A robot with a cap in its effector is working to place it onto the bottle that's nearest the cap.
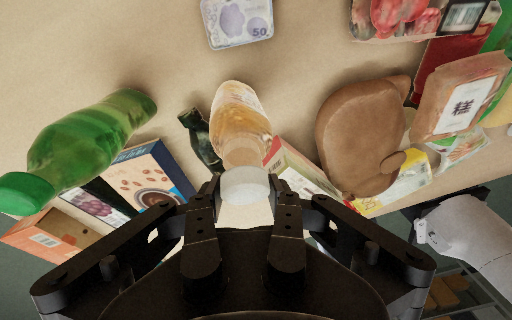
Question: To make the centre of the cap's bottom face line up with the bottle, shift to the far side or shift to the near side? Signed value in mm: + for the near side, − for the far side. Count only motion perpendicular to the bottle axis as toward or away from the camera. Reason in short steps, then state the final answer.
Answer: Leading end at (244, 177), bottle at (242, 162)
Gap along the axis ≈ 9.0 mm
Pushed straight on, it lands at (243, 170)
Its miss has a component of 7.9 px to the far side
Scale that way ≈ 0.93 px/mm
Offset = 7.9 / 0.93 = 8.5 mm
So: 8.5

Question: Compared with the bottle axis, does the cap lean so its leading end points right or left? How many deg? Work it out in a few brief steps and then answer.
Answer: Leading end at (244, 177)
10 mm back along its center line: (245, 188)
If it were straight, that would be at (244, 185)
The difference has a component of 0.1 px right
At about 1.27 px/mm, that's 0.1 / 1.27 = 0.1 mm
Its tail end leans asin(0.1 / 10) = 1° that way, so its leading end points left
So: Left, 1 degree

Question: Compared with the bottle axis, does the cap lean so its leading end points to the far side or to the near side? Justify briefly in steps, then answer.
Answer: Leading end at (244, 177)
10 mm back along its center line: (245, 188)
If it were straight, that would be at (244, 185)
The difference has a component of 3.2 px to the far side
At about 0.92 px/mm, that's 3.2 / 0.92 = 3.5 mm
Its tail end leans asin(3.5 / 10) = 20° that way, so its leading end points to the near side
So: Near side

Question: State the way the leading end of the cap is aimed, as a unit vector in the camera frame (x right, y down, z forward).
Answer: [-0.12, -0.83, 0.55]

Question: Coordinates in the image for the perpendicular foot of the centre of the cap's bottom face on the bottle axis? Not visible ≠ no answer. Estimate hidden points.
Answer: (243, 169)
